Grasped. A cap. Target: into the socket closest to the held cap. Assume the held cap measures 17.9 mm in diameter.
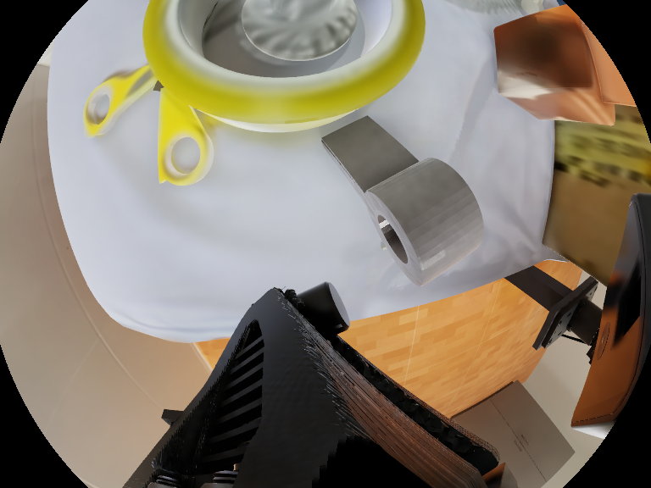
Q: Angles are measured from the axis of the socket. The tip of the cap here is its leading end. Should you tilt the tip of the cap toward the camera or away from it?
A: away

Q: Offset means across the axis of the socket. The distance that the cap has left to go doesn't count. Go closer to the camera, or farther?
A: Farther.

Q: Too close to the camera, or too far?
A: Too close.

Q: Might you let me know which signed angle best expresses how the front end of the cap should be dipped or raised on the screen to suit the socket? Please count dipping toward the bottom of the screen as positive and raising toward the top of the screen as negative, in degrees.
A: -4.1°

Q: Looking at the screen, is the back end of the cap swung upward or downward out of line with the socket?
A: upward

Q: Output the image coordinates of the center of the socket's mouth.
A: [392, 239]

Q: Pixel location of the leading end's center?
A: [339, 304]

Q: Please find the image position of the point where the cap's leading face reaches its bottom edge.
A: [351, 328]

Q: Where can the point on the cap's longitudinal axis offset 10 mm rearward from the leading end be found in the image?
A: [313, 315]

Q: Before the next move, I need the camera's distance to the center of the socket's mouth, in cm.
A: 8.4 cm

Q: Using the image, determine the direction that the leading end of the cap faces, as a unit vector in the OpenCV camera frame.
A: [0.89, -0.44, -0.10]

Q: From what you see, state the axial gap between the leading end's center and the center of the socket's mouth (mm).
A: 26.8 mm

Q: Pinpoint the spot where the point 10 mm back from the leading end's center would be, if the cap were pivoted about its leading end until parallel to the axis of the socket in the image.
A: [313, 317]

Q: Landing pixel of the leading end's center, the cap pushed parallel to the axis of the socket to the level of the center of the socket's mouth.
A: [409, 263]
